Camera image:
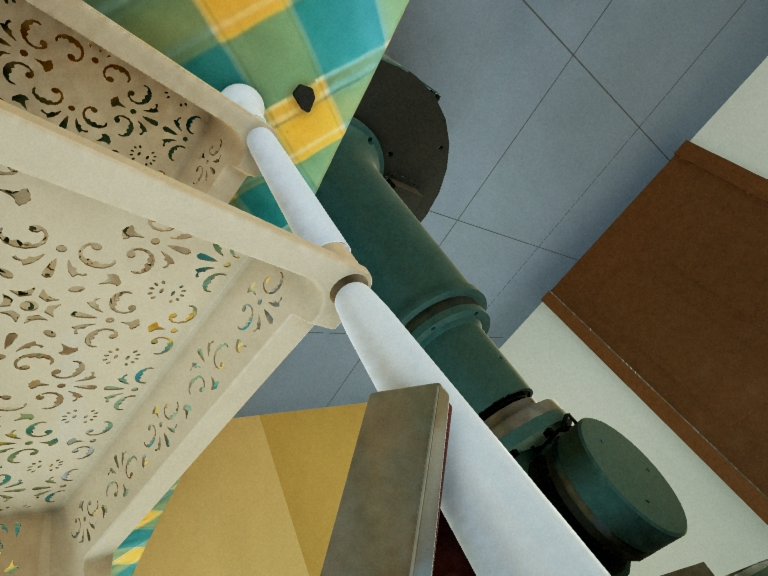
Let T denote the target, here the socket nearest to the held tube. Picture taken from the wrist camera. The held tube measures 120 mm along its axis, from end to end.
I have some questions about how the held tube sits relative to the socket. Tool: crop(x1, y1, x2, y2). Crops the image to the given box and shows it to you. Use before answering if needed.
crop(240, 230, 440, 430)
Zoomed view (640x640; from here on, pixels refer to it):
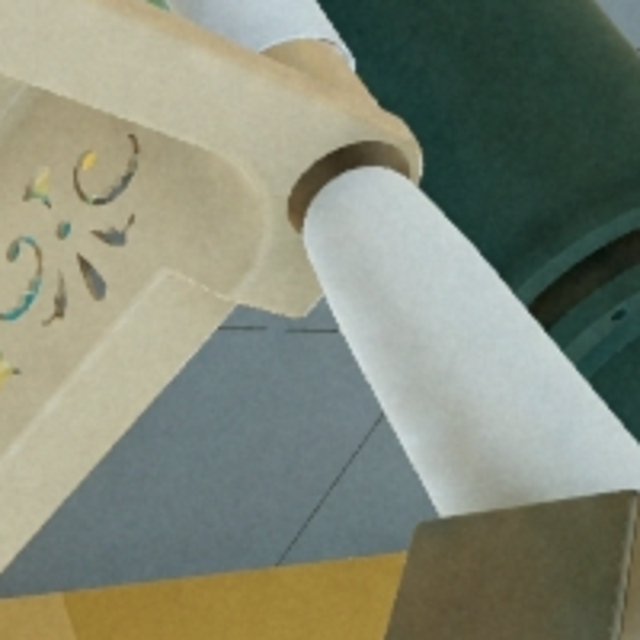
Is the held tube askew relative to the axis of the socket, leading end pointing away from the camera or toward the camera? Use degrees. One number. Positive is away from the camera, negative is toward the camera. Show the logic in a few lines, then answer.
If it were straight, the held tube would be seen about 52° from end-on
It's seen about 31° from end-on
Its rear end leans 52 - 31 = 21° toward the camera, so its leading end points away from the camera
So: +21
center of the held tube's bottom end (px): [363, 223]
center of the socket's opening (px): [349, 191]
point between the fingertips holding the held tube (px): [633, 628]
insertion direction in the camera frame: [-0.45, -0.66, 0.60]
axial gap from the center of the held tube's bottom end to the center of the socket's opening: 5.1 mm
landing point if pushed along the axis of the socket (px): [347, 195]
